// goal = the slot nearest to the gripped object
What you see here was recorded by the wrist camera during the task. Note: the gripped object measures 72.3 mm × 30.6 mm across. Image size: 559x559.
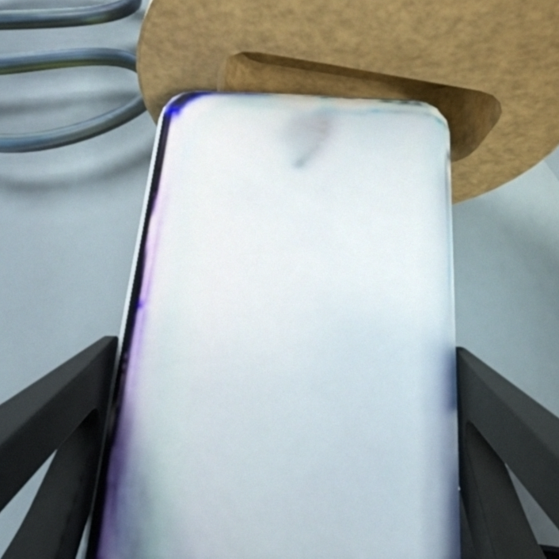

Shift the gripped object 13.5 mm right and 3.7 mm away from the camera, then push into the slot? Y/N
No. Swing the gripped object's tail end 13° toward the camera, pivoting on its leading end. Turn it 11° clockwise, as seen from its tail end. Then make that move, and push it straight in.
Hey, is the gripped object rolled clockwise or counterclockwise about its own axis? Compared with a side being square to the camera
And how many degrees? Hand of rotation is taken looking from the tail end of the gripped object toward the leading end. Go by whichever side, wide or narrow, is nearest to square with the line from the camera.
Counterclockwise, 4°
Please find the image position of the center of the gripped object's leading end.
(304, 109)
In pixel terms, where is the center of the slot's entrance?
(354, 114)
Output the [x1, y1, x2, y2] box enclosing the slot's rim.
[216, 52, 501, 162]
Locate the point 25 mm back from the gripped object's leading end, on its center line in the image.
(297, 198)
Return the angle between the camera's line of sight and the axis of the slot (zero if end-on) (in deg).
50°
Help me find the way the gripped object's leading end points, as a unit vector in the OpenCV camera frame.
[0.08, -0.94, 0.33]
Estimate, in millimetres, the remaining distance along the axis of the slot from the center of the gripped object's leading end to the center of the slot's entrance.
2.3 mm
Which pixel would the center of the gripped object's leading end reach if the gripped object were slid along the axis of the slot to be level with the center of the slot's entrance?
(305, 103)
